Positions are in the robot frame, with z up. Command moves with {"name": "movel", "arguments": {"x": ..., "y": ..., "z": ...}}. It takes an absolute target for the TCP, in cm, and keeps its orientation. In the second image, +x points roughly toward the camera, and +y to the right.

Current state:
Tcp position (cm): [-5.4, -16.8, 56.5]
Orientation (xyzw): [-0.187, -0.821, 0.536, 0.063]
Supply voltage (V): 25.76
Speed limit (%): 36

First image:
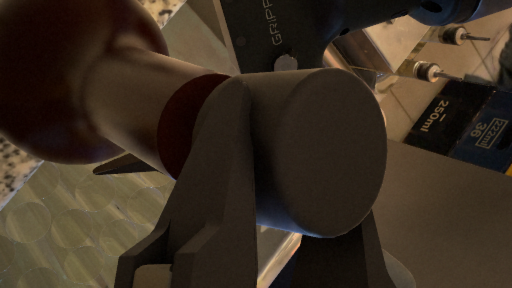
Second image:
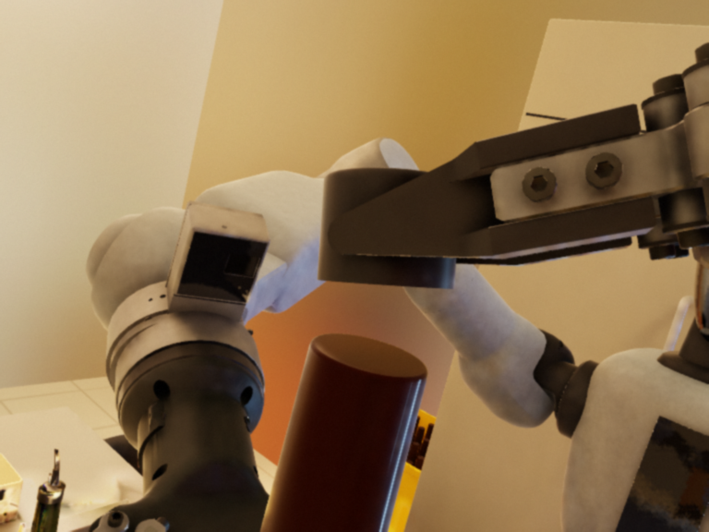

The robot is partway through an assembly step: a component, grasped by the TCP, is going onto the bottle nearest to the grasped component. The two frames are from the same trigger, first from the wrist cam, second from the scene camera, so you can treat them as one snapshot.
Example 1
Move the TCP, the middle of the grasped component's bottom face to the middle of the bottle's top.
{"name": "movel", "arguments": {"x": -5.4, "y": -16.7, "z": 54.8}}
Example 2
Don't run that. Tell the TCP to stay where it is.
{"name": "movel", "arguments": {"x": -5.4, "y": -16.8, "z": 56.5}}
